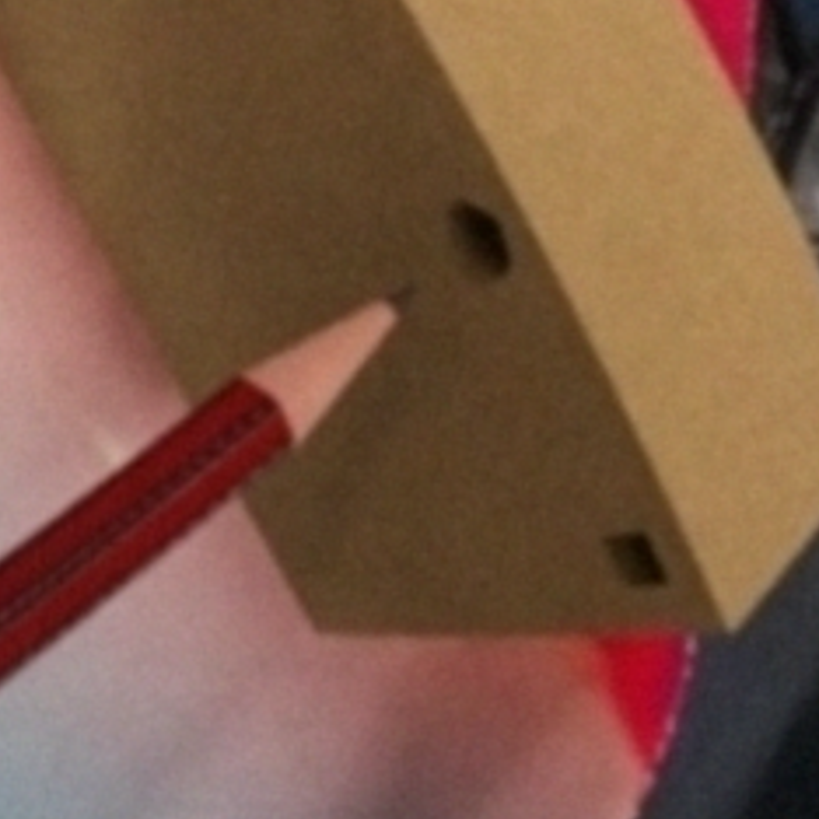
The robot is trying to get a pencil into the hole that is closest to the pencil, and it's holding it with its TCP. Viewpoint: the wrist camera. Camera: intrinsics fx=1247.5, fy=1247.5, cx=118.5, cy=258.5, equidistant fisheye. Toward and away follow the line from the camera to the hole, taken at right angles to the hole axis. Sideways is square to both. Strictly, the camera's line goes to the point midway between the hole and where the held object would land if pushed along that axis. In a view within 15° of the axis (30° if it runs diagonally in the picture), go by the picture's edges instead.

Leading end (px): [416, 285]
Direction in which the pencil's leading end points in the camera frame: [0.73, -0.50, 0.46]
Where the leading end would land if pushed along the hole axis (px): [460, 255]
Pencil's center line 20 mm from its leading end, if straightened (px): [237, 404]
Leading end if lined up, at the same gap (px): [429, 273]
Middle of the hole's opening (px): [473, 243]

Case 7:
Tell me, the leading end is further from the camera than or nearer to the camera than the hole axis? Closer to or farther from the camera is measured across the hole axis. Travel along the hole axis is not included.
Further

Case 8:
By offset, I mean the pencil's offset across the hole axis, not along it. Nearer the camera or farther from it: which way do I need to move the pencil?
Nearer the camera.
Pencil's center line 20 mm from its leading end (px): [250, 424]
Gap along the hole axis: 5.7 mm

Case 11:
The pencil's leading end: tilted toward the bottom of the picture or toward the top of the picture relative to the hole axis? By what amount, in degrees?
5° up
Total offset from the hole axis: 2.3 mm
